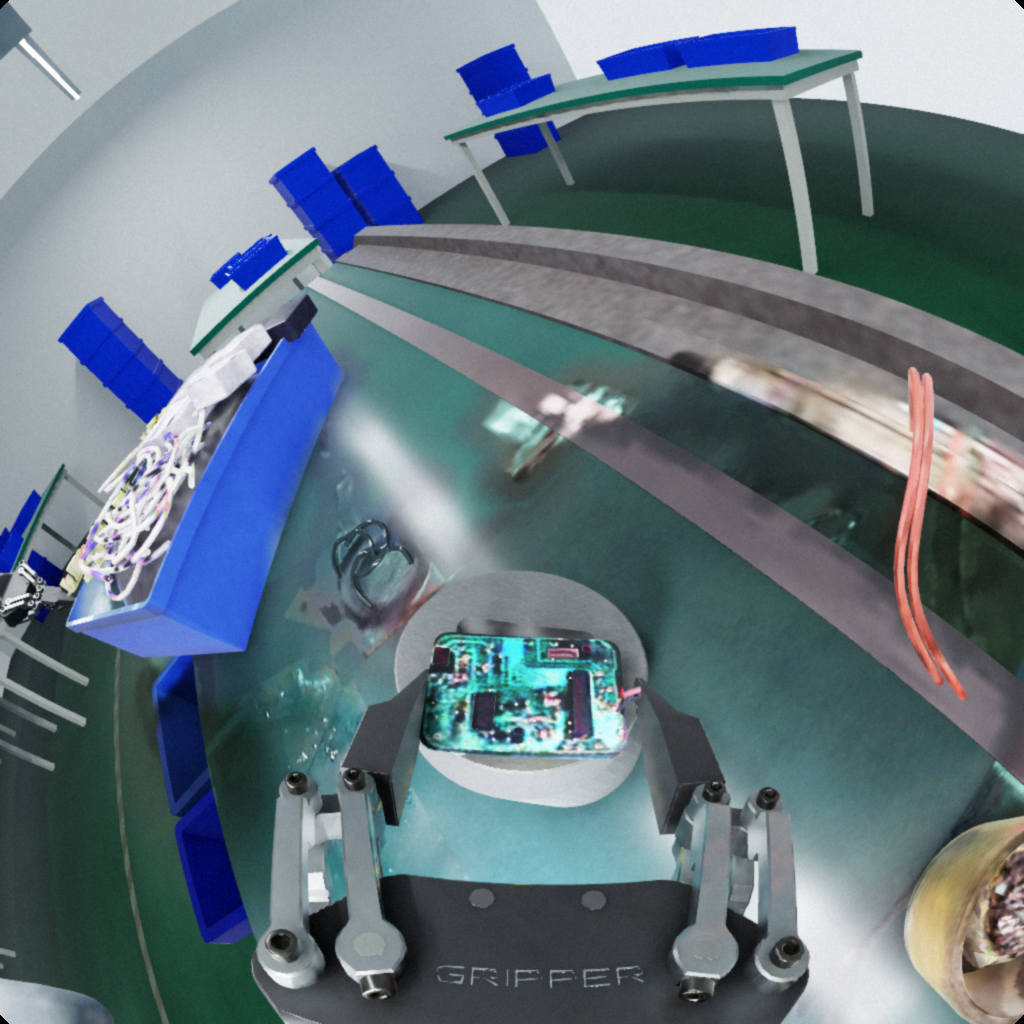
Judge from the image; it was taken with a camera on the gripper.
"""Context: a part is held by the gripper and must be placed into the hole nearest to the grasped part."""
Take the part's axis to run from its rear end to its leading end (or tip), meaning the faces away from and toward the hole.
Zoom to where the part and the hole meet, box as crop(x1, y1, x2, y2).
crop(340, 460, 770, 890)
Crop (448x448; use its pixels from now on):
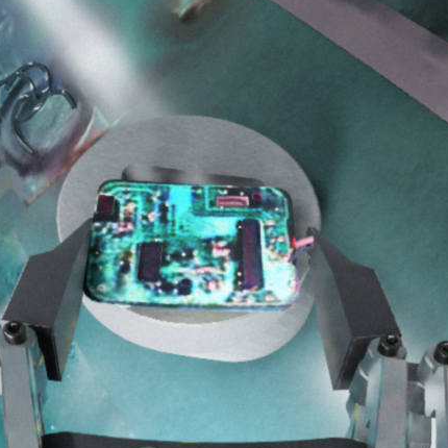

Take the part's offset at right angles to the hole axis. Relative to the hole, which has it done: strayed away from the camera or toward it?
toward

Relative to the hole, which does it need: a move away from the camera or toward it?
away

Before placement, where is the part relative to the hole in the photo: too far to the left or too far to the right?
It's too far to the right.

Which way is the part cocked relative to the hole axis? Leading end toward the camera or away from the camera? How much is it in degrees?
away, 7°

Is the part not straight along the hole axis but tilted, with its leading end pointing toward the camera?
no
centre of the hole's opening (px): (190, 204)
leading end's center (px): (193, 273)
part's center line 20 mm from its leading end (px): (196, 248)
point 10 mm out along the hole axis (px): (191, 188)
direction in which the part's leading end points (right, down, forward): [-0.02, 0.73, 0.68]
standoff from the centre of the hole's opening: 7.2 mm
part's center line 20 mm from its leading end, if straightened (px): (197, 242)
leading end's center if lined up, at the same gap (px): (190, 193)
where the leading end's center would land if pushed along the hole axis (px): (192, 283)
